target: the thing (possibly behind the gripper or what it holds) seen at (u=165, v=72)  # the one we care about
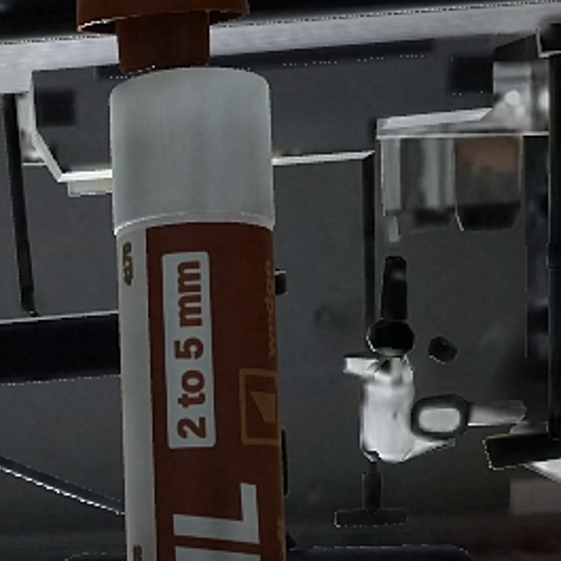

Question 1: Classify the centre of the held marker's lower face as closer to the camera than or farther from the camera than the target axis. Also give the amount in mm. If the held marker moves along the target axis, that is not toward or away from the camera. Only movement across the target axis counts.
Unclear from this view: probably between 0.0 mm and 13.0 mm farther. I'd look again from closer, or from another side.

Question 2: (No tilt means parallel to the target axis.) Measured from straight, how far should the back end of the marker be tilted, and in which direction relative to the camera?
13°, away from the camera

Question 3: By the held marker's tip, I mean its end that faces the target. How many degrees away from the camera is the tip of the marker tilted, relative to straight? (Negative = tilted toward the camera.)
13°

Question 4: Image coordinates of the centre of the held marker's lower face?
(188, 90)

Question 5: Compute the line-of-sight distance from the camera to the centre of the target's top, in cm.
18.1 cm

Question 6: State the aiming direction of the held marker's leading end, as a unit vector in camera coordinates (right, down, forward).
[-0.02, -1.00, 0.09]

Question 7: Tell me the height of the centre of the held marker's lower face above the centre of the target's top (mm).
2.1

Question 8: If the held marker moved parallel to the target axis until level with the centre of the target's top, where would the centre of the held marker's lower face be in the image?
(187, 71)

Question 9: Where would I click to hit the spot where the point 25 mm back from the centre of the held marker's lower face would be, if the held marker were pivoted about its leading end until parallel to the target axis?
(200, 311)
